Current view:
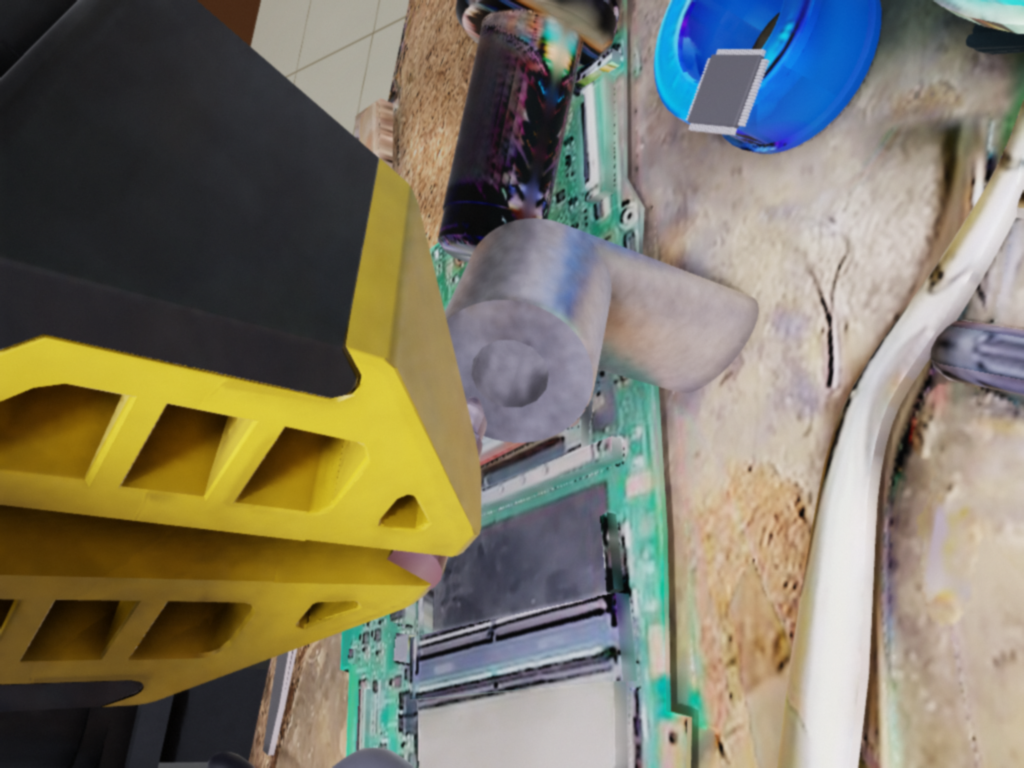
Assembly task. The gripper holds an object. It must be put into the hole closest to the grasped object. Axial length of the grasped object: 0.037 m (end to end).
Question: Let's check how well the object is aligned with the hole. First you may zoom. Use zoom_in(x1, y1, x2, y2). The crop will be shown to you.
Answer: zoom_in(390, 220, 600, 430)
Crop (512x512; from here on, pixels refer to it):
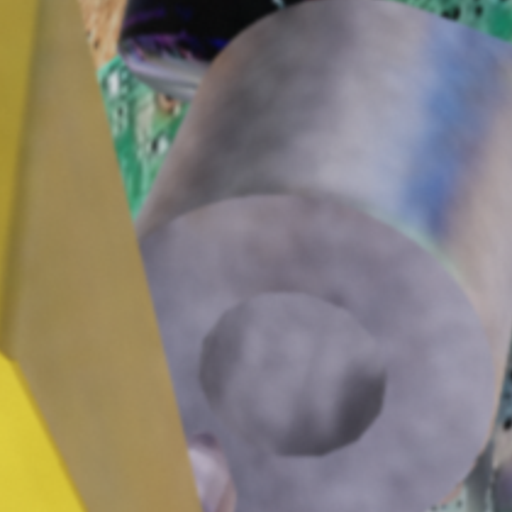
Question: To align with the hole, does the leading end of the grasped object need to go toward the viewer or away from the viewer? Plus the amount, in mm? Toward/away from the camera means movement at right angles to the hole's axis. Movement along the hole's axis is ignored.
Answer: 2.2 mm toward
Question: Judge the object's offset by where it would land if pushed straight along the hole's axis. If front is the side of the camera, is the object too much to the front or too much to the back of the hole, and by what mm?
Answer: Too much to the back, 2.2 mm.
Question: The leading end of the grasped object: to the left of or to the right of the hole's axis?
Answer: Left
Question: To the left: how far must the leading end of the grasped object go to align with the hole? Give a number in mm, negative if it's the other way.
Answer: -3.7
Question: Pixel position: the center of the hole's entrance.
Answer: (291, 376)
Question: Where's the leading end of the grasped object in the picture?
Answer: (204, 444)
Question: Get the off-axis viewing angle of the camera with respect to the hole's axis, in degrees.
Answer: 33
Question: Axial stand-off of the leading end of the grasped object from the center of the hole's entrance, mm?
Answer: 6.8 mm
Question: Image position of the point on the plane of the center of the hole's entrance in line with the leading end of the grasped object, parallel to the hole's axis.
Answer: (226, 384)
